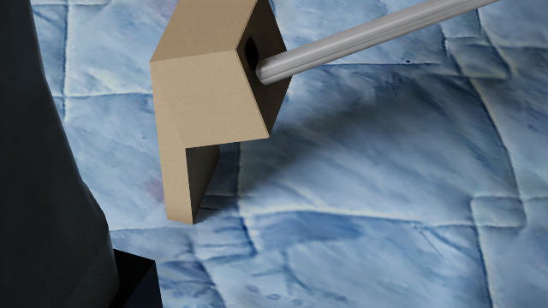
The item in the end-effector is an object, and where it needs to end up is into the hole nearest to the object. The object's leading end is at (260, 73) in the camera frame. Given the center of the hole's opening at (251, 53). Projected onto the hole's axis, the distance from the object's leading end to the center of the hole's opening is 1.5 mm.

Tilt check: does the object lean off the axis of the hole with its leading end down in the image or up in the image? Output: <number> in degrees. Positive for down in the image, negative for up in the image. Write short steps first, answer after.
Leading end at (260, 73)
50 mm back along its center line: (394, 25)
If it were straight, that would be at (404, 54)
The difference has a component of 29.6 px up in the image
At about 3.13 px/mm, that's 29.6 / 3.13 = 9.5 mm
Its back end leans asin(9.5 / 50) = 11° that way, so its leading end points down in the image
=> 11
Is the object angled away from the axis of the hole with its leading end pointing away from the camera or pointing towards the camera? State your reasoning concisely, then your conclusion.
If it were straight, the object would be seen about 68° from end-on
It's seen about 65° from end-on
Its back end leans 68 - 65 = 3° towards the camera, so its leading end points away from the camera
=> away
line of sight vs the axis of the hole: 68 degrees
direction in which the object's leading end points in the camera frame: [-0.86, 0.29, 0.42]
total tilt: 12 degrees
